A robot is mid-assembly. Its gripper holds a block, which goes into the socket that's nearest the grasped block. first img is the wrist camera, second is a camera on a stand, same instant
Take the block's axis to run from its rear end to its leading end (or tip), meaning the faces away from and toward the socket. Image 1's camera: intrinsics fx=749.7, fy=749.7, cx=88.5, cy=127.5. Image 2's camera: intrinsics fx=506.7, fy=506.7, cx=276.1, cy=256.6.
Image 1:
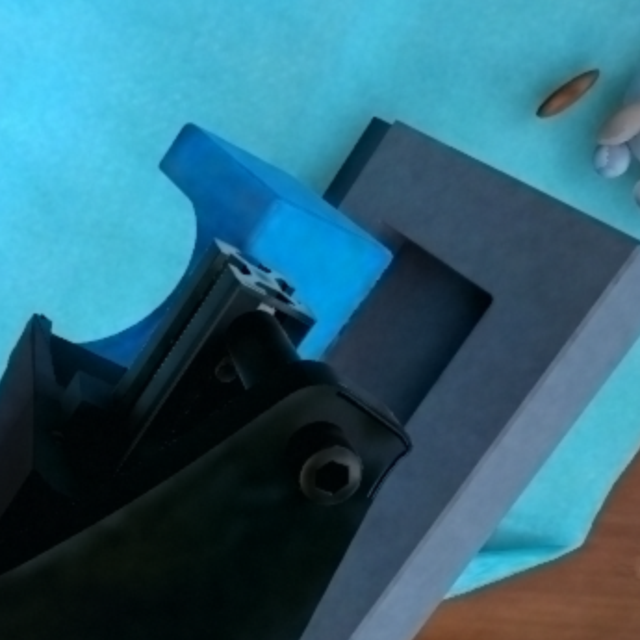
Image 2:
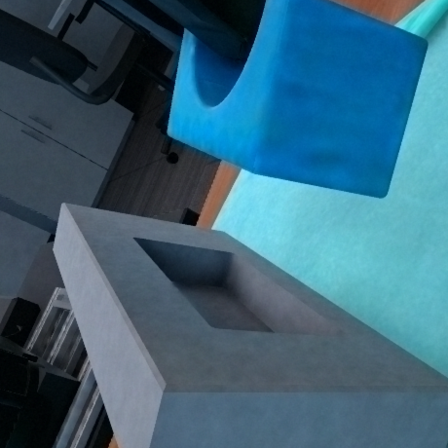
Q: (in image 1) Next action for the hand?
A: Tilt the block's rear end 3° away from the camera, pivoting on its leading end. Then guide it straight in.
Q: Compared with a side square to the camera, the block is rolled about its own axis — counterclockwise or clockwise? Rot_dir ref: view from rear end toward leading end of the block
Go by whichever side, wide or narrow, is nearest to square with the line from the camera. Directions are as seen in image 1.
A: Clockwise
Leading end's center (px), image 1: x=247, y=341
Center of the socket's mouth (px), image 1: x=345, y=379
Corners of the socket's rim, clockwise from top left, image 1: x=377, y=217, x=495, y=297, x=309, y=560, x=228, y=443
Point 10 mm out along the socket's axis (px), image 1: x=313, y=367
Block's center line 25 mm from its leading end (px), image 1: x=150, y=306
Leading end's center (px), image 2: x=259, y=163
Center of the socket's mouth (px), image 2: x=226, y=280
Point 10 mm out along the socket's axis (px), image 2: x=236, y=239
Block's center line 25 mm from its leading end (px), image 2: x=284, y=48
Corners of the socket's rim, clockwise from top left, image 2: x=132, y=236, x=233, y=252, x=352, y=338, x=212, y=328
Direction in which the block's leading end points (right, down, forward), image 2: [-0.23, 0.95, 0.23]
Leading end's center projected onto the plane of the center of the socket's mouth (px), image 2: x=228, y=281
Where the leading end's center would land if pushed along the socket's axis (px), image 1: x=346, y=375
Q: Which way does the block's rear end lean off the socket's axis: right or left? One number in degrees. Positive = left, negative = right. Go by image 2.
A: 2
